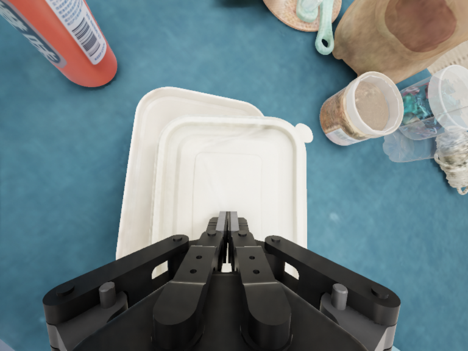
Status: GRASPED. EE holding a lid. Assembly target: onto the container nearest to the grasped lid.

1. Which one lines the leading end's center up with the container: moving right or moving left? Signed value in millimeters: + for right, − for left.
-22.8

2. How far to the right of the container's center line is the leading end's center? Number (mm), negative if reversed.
22.8

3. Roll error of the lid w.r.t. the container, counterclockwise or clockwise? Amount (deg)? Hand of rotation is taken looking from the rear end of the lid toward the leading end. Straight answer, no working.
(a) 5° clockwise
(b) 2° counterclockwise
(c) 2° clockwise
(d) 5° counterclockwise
b

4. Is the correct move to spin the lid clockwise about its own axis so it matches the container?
yes

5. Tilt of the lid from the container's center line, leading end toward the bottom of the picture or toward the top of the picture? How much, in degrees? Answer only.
0°

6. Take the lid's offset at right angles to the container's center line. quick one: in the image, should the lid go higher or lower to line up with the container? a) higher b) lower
a

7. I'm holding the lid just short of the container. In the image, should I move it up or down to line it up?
up

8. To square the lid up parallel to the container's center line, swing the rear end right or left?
right

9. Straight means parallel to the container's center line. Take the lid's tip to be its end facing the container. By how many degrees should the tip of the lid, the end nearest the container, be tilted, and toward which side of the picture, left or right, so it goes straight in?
14° to the left
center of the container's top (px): [202, 187]
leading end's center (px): [231, 221]
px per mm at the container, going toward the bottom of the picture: 1.0
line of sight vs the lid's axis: 8°
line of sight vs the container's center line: 7°
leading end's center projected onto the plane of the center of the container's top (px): [225, 218]
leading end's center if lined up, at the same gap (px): [205, 186]
